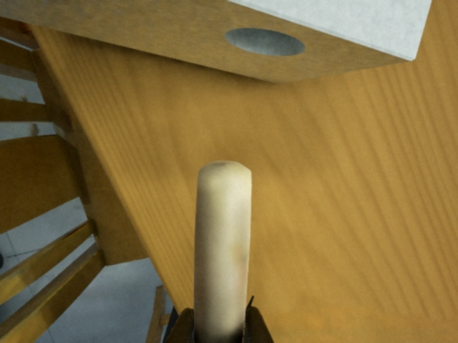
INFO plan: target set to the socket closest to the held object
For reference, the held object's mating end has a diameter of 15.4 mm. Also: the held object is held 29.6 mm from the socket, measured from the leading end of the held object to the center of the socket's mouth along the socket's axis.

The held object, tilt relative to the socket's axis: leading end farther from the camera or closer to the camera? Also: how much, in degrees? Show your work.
If it were straight, the held object would be seen about 99° from end-on
It's seen about 108° from end-on
Its tail end leans 108 - 99 = 9° farther from the camera, so its leading end points closer to the camera
Answer: Closer, 9°
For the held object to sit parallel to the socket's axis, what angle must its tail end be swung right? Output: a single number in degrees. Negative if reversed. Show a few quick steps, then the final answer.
Leading end at (225, 164)
50 mm back along its center line: (219, 315)
If it were straight, that would be at (195, 335)
The difference has a component of 20.6 px right
At about 3.34 px/mm, that's 20.6 / 3.34 = 6.2 mm
Its tail end leans asin(6.2 / 50) = 7° that way, so its leading end points left
Answer: -7
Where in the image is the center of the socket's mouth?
(264, 43)
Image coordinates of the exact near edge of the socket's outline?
(268, 29)
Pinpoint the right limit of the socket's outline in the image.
(304, 50)
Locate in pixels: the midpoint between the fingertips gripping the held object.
(220, 319)
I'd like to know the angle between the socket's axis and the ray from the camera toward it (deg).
74°
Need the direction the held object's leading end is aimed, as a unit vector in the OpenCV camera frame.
[0.04, -0.94, -0.33]
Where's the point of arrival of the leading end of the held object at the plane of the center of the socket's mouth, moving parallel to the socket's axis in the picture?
(246, 40)
